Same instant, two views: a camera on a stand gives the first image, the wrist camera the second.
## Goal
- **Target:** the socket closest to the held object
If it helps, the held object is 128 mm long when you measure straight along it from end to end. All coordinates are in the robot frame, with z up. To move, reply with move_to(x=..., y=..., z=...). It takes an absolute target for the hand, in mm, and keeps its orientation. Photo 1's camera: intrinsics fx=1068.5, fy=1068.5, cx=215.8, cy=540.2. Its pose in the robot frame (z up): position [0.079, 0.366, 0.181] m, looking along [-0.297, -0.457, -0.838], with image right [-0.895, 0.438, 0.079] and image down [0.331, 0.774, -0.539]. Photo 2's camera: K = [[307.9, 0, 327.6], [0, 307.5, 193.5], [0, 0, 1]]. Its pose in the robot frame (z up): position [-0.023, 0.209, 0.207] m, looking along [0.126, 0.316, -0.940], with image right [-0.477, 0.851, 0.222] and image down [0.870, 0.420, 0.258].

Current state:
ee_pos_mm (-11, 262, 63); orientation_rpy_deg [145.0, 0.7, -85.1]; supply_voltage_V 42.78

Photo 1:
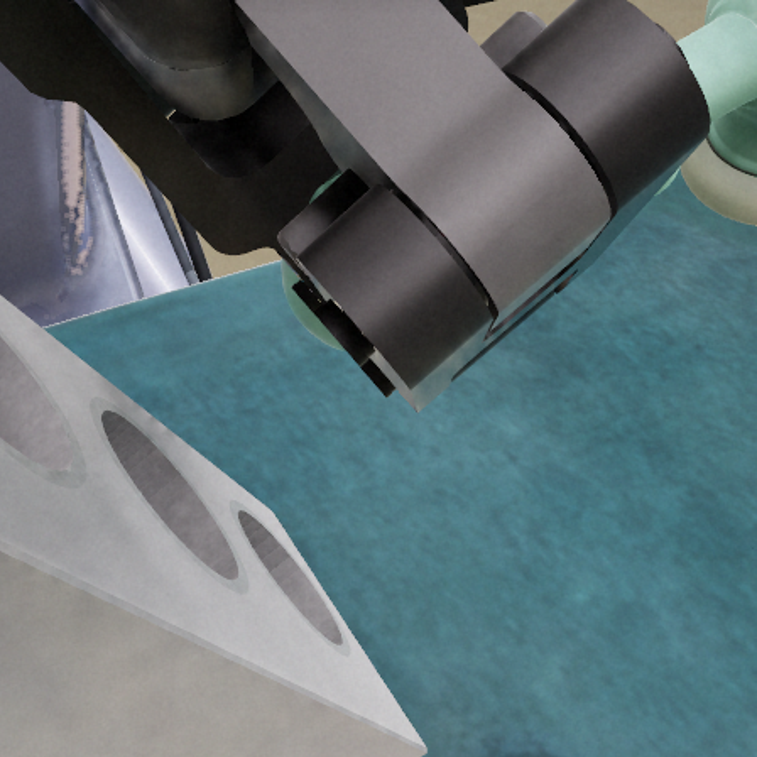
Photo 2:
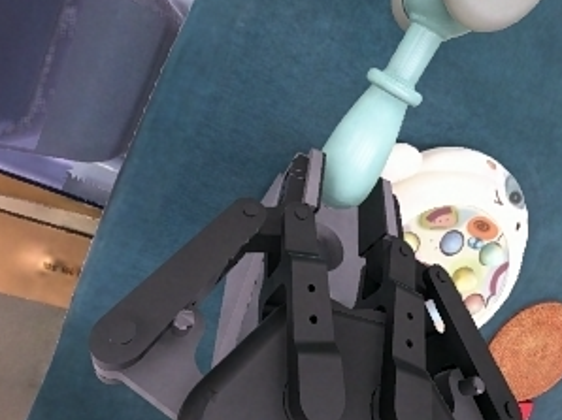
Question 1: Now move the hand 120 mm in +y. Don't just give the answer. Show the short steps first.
Now at (-11, 262, 63)
Move by (0, 120, 0)
x: -11 + 0 = -11
y: 262 + 120 = 382
z: 63 + 0 = 63
=> move_to(x=-11, y=382, z=63)
